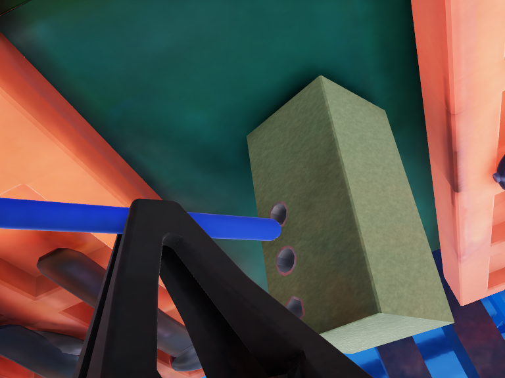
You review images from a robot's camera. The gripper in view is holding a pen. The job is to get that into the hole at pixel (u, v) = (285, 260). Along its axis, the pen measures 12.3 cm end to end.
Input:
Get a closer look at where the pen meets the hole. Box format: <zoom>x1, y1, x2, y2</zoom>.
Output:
<zoom>210, 160, 350, 300</zoom>
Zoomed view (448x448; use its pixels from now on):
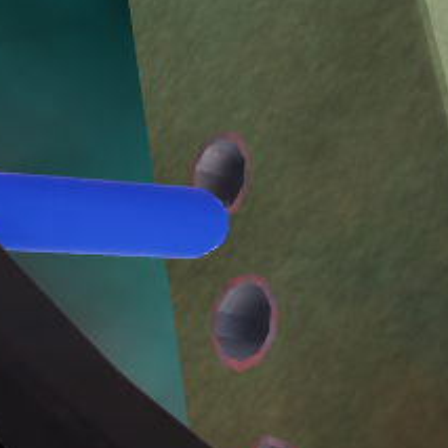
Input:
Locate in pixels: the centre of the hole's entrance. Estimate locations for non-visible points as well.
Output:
(243, 321)
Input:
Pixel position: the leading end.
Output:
(213, 223)
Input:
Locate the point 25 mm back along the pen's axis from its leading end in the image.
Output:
(16, 211)
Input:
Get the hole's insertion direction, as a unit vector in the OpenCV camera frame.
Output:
[0.77, 0.24, 0.60]
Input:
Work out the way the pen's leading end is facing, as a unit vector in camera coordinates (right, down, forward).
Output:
[0.82, 0.10, 0.56]
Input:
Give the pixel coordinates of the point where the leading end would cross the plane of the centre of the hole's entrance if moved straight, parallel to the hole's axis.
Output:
(293, 243)
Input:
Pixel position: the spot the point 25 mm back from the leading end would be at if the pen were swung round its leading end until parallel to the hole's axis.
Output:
(30, 178)
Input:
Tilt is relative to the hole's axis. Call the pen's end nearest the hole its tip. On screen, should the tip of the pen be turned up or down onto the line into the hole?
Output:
down
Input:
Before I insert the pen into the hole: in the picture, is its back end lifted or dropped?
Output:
Dropped
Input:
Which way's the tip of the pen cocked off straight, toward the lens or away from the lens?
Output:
Toward
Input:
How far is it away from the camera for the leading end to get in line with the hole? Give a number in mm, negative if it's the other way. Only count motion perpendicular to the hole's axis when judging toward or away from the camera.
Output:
5.6
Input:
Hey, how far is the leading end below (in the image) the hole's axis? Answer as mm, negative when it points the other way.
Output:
-10.0
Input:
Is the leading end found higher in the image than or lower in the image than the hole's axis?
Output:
Higher
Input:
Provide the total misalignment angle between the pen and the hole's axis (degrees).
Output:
9°
